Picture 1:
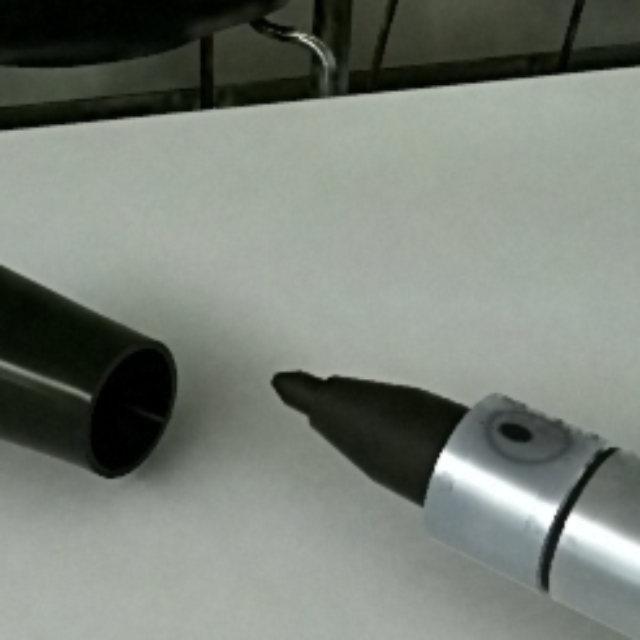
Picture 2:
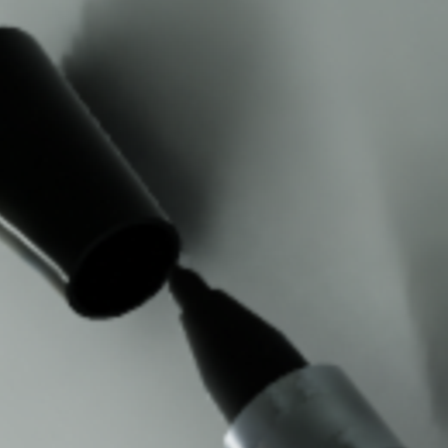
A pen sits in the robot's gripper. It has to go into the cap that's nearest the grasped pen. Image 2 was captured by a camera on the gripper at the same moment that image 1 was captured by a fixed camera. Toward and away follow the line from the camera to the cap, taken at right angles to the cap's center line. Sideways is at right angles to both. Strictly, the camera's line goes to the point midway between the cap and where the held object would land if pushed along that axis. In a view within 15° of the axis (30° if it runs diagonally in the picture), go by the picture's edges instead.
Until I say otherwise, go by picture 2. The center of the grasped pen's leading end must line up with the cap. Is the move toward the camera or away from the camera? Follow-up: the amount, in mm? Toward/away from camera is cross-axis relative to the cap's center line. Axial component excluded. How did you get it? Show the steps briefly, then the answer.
Picture 2: leading end at (171, 268), cap at (124, 269)
Picture 1: leading end at (273, 378), cap at (131, 409)
Let g be the gap along the axis, d the offset away from picture 2's camera, and s the offset to the right in picture 2
s ≈ 4.3 mm
In picture 2 it looks 3.2 mm out along the axis: 0.78 g + 0.62 d - 0.01 s = 3.2
In picture 1 it looks -8.9 mm across the axis (down is positive): 1.0 d + 0.08 s = -8.9
Solving: g = 11.5 mm, d = -9.2 mm
Answer: away, 9.2 mm

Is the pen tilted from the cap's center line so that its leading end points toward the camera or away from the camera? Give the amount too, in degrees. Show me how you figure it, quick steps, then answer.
If it were straight, the pen would be seen about 53° from end-on
It's seen about 56° from end-on
Its back end leans 56 - 53 = 3° away from the camera, so its leading end points toward the camera
Answer: toward, 3°
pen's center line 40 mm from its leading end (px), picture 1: (620, 538)
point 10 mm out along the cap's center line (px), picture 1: (207, 442)
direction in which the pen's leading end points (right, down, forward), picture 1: [-0.78, -0.41, 0.47]
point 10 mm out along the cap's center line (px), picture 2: (166, 321)
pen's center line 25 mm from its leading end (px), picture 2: (293, 426)
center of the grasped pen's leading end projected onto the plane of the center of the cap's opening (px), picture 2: (121, 207)
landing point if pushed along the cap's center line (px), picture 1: (186, 344)

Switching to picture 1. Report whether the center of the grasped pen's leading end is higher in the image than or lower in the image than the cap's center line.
higher

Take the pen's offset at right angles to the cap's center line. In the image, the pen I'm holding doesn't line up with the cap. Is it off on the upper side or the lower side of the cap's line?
upper
